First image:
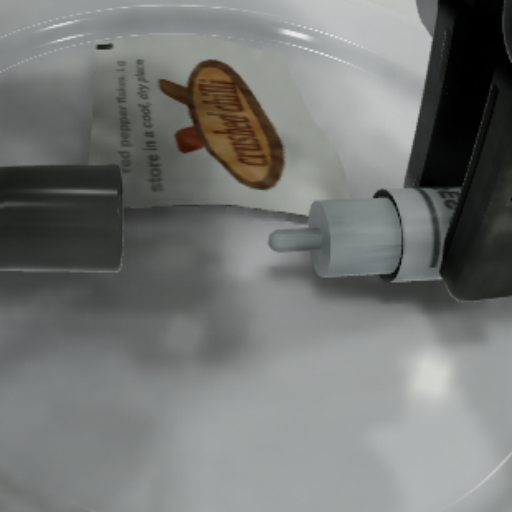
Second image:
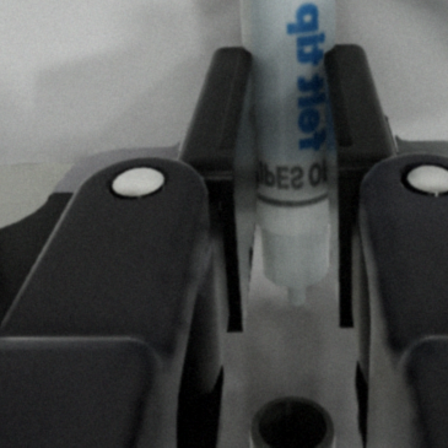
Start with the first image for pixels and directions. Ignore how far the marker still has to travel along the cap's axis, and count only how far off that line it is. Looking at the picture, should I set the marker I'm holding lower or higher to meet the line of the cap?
higher
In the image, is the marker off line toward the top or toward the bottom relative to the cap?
Toward the bottom
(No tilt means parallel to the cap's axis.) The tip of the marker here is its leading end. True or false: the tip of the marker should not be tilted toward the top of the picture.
False
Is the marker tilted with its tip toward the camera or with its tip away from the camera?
It's tilted 4° with its tip away from the camera.
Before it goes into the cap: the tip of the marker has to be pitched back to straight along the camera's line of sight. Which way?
Toward the lens
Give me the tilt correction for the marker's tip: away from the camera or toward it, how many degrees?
Toward the camera, 4°
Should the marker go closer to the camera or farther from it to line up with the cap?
Closer
